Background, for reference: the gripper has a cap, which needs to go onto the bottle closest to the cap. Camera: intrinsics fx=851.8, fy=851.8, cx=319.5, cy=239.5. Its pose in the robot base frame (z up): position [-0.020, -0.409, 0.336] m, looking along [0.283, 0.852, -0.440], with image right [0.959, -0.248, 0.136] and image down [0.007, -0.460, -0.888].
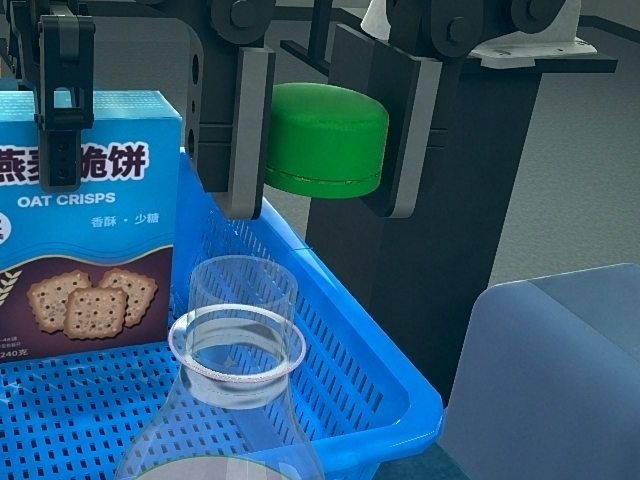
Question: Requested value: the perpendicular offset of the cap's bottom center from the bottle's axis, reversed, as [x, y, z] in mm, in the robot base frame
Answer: [-14.2, -4.5, 0.0]
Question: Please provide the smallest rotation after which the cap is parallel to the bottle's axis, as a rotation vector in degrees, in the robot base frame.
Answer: [1, 0, 0]
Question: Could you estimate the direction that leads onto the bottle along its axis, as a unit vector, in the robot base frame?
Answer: [0.00, 0.00, -1.00]
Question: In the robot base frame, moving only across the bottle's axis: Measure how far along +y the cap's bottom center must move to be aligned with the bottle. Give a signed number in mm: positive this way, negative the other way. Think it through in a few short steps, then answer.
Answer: Move right ≈ -12.5 mm, along [0.97, -0.26, 0.00]
Move to the far side ≈ -8.0 mm, along [0.26, 0.97, 0.00]
y: -12.5 × -0.26 + -8.0 × 0.97 = -4.5 mm
So: -4.5
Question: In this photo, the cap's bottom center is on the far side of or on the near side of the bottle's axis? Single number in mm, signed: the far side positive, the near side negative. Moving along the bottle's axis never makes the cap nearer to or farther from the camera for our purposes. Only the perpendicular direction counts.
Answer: 8.0
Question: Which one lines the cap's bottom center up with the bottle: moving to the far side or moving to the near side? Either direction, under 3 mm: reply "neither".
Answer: near side
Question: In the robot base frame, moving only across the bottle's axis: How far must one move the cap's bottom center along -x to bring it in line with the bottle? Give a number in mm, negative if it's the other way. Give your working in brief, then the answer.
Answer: Move right ≈ -12.5 mm, along [0.97, -0.26, 0.00]
Move to the far side ≈ -8.0 mm, along [0.26, 0.97, 0.00]
x: -12.5 × 0.97 + -8.0 × 0.26 = -14.2 mm
So: 14.2
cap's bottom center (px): (313, 172)
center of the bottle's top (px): (244, 280)
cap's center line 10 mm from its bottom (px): (319, 130)
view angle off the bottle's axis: 61 degrees
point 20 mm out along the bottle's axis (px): (253, 202)
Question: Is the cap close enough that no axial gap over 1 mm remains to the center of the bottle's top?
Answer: no
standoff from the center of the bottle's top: 25.8 mm
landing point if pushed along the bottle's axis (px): (299, 270)
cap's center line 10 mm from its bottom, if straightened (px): (319, 130)
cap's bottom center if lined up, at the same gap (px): (256, 178)
